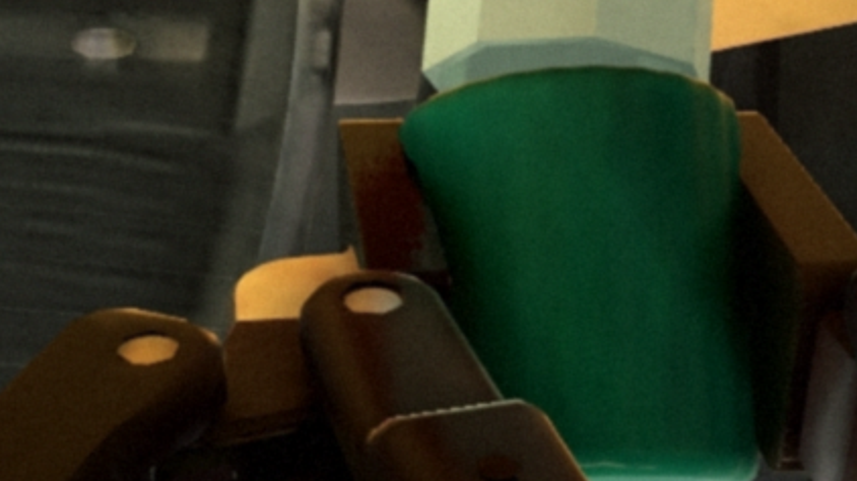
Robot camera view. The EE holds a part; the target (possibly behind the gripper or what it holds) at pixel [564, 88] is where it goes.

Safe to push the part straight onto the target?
Not yet. Swing the part's back end 6° left, pivoting on its leading end. Move the part 2.6 mm towards the camera. Then slide it straight on.
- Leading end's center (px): (563, 117)
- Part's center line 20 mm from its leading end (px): (573, 307)
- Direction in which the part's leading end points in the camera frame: [-0.01, -0.97, 0.23]
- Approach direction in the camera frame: [0.10, -0.97, 0.22]
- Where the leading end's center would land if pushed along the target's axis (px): (565, 96)
